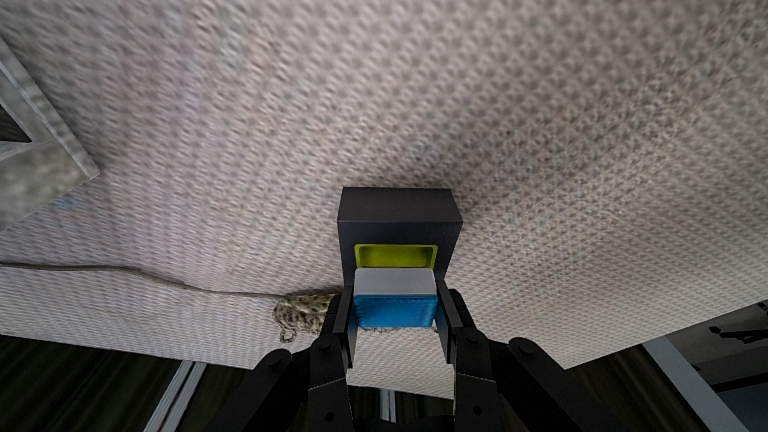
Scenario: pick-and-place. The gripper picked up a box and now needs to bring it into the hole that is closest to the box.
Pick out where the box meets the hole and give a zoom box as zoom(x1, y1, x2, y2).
zoom(290, 190, 460, 360)
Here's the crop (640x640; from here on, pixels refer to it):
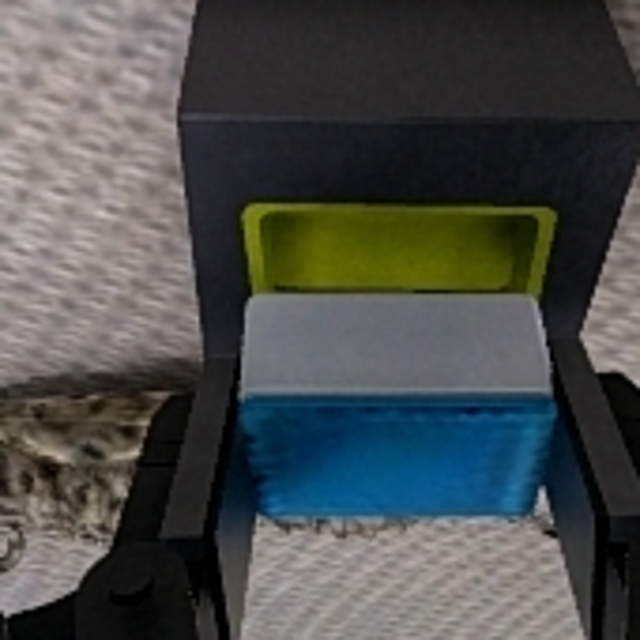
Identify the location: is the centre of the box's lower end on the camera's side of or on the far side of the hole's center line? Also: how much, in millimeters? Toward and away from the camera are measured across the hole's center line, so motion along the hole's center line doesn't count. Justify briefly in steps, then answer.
Leading end at (390, 351), hole at (397, 280)
Gap along the axis ≈ 16.4 mm
Pushed straight in, it lands at (385, 270)
Its miss has a component of 10.5 px towards the camera
Scale that way ≈ 3.58 px/mm
Offset = 10.5 / 3.58 = 2.9 mm
Final answer: camera's side, 2.9 mm
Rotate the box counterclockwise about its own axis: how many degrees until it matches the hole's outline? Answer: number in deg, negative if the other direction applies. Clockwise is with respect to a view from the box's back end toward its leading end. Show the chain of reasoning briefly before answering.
Across its leading end, its midline runs from (252, 351) to (528, 351)
Matched to the hole, that would run from (252, 350) to (527, 352)
So it's rolled about 0°
Final answer: 0
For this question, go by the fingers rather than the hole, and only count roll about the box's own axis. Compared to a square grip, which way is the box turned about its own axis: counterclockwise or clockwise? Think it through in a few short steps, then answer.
Across its leading end, its midline runs from (252, 351) to (528, 351)
Square in the fingers, that would run from (253, 358) to (529, 344)
So it's rolled about 5° clockwise
Final answer: clockwise
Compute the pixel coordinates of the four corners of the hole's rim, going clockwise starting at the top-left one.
(259, 211), (548, 214), (515, 339), (264, 338)
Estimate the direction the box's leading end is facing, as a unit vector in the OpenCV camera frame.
[-0.02, -0.65, 0.76]
